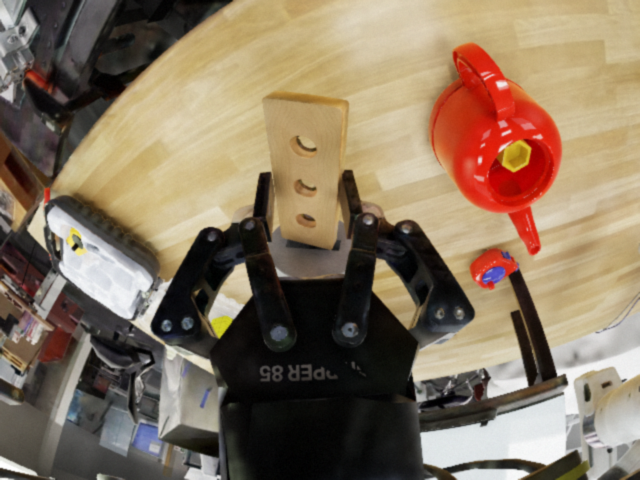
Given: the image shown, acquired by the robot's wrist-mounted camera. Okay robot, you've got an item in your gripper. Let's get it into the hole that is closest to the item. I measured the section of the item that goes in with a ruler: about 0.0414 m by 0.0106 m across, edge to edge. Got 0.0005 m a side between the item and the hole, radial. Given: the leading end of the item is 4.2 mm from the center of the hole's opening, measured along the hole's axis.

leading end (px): (309, 240)
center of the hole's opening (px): (313, 243)
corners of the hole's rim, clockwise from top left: (287, 236), (340, 240), (340, 250), (285, 247)
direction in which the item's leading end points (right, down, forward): [-0.02, 0.60, 0.80]
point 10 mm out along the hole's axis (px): (313, 234)
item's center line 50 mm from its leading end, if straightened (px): (307, 186)
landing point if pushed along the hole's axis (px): (309, 244)
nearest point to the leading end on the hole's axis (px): (313, 239)
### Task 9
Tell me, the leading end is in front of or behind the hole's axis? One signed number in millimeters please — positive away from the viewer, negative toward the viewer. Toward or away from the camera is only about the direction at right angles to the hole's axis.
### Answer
-0.5
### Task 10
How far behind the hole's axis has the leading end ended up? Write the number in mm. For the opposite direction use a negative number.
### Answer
-0.5
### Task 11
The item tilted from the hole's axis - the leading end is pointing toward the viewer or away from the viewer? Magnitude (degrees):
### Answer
away, 8 deg
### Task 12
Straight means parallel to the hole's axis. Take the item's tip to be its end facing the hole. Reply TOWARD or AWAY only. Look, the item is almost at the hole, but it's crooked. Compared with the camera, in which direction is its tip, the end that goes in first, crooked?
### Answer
AWAY
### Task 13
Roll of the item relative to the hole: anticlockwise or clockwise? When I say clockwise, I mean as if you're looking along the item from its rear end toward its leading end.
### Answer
clockwise
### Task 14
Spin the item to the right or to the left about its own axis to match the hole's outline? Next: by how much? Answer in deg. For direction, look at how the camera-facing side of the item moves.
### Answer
right, 11 deg
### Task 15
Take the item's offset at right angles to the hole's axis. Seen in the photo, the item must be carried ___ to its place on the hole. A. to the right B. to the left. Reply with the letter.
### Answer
A
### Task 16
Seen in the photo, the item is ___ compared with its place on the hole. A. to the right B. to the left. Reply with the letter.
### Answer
B
